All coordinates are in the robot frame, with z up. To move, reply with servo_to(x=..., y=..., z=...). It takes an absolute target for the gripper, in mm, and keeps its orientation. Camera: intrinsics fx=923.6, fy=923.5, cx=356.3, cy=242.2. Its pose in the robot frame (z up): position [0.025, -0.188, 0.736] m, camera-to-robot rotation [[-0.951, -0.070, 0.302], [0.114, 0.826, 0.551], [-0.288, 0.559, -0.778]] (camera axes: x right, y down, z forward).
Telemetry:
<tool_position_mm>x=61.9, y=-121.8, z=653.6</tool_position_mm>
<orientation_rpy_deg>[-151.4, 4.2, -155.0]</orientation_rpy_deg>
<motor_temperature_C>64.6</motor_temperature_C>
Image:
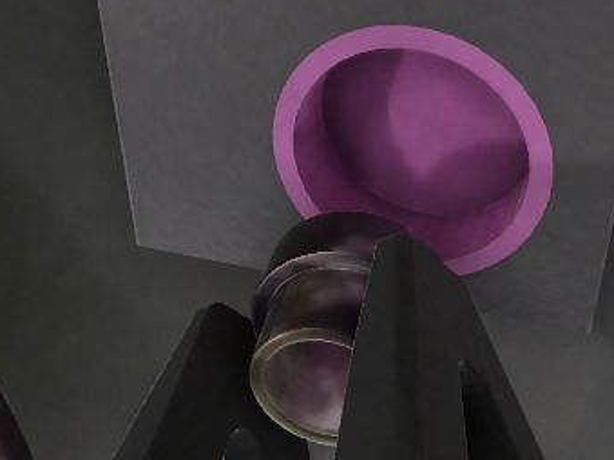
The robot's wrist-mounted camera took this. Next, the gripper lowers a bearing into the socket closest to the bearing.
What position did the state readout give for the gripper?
x=61.9, y=-121.8, z=653.6
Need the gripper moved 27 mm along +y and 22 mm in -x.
servo_to(x=39.9, y=-94.8, z=653.6)
